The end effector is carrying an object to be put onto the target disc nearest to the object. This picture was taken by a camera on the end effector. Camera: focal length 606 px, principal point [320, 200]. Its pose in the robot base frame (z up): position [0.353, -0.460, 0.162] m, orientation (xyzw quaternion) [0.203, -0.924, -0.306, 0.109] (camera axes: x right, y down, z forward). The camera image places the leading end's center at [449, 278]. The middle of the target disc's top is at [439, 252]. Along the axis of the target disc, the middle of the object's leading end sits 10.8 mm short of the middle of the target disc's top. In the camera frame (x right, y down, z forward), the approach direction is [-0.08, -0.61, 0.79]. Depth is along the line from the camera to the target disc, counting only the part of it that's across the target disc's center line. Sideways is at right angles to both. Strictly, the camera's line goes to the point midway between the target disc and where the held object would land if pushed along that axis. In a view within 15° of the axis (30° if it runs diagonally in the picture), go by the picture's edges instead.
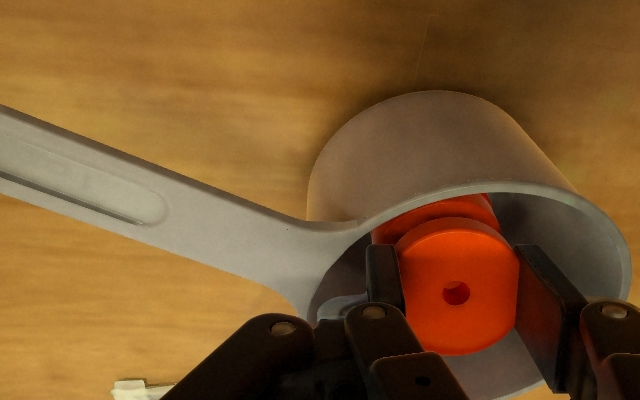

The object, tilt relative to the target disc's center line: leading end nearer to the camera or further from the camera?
further
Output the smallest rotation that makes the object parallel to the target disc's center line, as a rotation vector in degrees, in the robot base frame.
[-14, -14, 0]
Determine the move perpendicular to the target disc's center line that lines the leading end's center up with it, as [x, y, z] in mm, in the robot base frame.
[0.1, 0.1, 0.0]
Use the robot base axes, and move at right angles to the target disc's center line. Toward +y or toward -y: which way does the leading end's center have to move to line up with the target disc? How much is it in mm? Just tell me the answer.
0.1 mm +y
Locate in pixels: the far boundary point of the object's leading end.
[468, 334]
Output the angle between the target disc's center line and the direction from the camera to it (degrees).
45
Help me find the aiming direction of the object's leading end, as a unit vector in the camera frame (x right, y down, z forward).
[0.04, -0.32, 0.95]
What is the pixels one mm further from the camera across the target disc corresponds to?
2.4
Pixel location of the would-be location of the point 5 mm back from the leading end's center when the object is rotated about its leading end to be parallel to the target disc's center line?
[453, 291]
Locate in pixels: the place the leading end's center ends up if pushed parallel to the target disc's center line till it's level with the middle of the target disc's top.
[440, 252]
